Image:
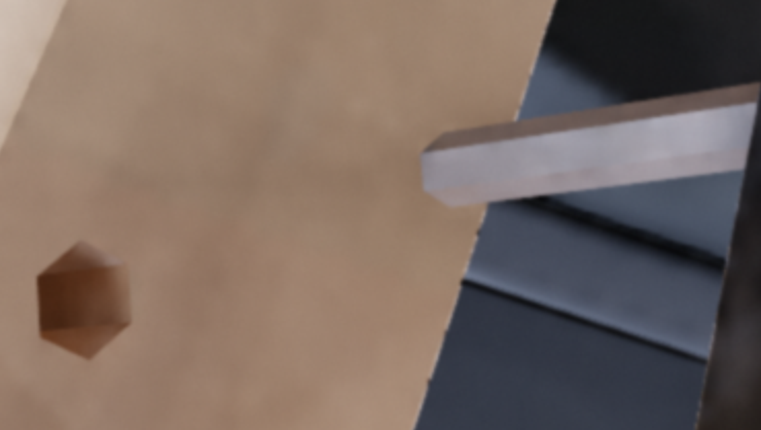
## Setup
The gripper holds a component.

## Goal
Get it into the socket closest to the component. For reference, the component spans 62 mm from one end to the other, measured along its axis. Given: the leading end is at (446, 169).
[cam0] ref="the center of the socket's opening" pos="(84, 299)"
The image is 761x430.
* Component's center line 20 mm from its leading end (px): (690, 135)
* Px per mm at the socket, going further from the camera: 13.9
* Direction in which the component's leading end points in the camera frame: [-0.76, 0.17, 0.62]
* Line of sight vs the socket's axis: 30°
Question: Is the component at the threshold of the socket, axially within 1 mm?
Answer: No
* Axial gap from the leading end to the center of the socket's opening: 32.3 mm
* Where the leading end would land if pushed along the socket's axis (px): (154, 214)
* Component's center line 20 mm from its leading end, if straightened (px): (676, 134)
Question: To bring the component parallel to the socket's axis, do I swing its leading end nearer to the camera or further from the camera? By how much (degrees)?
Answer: Further, 3°
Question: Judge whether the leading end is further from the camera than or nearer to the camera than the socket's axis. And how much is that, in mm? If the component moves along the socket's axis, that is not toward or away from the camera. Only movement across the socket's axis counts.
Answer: Further, 5.7 mm
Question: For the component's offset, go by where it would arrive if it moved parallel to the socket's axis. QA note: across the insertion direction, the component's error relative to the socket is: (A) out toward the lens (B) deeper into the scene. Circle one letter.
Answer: B
